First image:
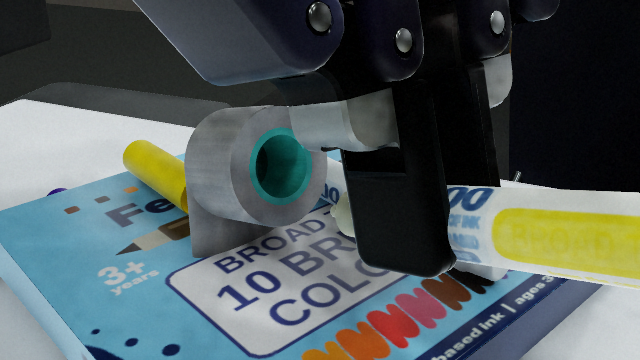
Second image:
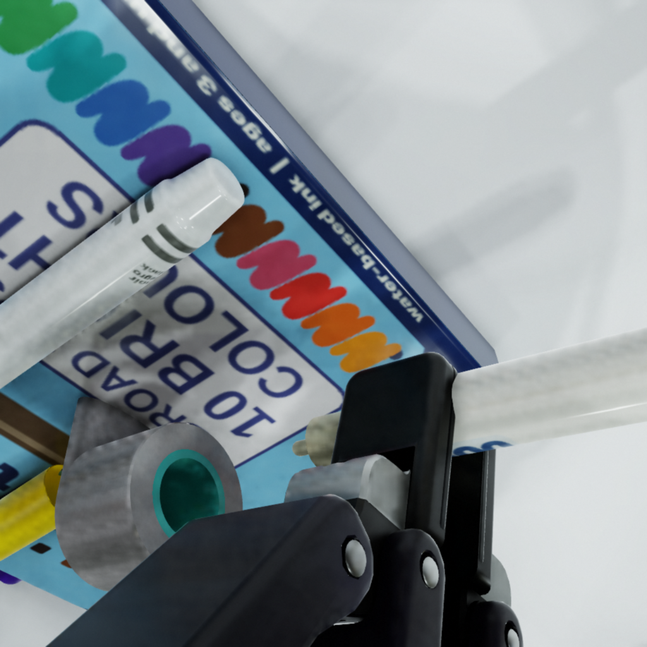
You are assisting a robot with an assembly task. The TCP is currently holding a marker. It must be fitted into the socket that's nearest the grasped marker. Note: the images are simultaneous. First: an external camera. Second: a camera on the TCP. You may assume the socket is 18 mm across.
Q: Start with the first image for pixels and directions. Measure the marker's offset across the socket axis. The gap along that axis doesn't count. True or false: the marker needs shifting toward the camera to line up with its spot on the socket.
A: False
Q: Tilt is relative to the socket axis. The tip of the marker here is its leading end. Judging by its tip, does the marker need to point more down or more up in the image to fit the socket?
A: up
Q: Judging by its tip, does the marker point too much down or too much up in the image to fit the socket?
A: down
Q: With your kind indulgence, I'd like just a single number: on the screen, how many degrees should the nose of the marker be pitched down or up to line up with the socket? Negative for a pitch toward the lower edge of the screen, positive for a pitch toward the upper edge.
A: +1.7°
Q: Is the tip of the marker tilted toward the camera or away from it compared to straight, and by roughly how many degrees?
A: Away from the camera, 1.5°
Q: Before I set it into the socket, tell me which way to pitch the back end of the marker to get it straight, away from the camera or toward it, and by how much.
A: Away from the camera by 1.5°
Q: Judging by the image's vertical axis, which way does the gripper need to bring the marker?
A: Up
